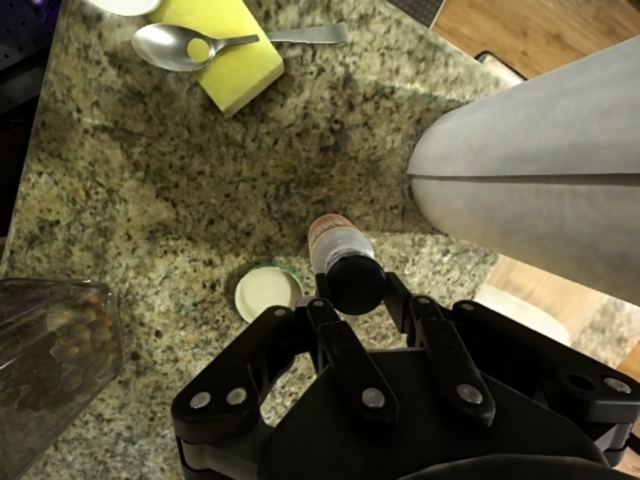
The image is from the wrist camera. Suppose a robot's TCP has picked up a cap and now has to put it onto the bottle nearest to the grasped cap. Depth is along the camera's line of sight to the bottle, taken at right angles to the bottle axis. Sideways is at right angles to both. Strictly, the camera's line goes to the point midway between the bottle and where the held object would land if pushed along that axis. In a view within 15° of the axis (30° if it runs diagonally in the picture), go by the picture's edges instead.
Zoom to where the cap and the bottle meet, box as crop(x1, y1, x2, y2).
crop(280, 220, 390, 330)
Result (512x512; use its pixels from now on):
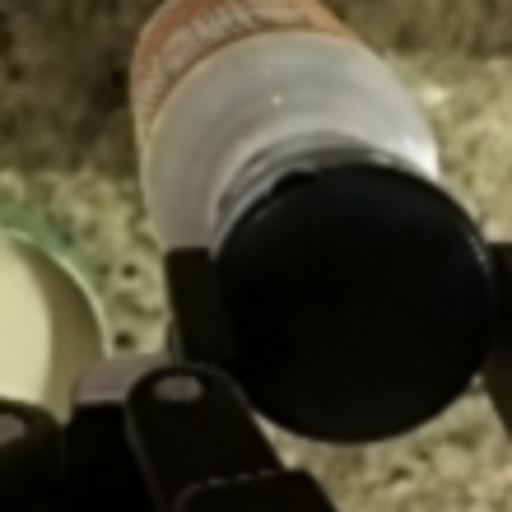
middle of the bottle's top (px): (317,232)
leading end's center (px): (338,277)
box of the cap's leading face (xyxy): [200, 142, 475, 406]
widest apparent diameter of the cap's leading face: 276 px
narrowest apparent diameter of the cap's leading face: 260 px
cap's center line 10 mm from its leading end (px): (350,301)
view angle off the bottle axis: 23°
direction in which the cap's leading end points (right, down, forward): [-0.03, -0.18, 0.98]
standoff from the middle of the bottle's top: 5 mm
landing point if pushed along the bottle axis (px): (331,263)

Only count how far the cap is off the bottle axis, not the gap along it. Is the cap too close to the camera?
No.

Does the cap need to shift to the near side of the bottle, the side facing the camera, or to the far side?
near
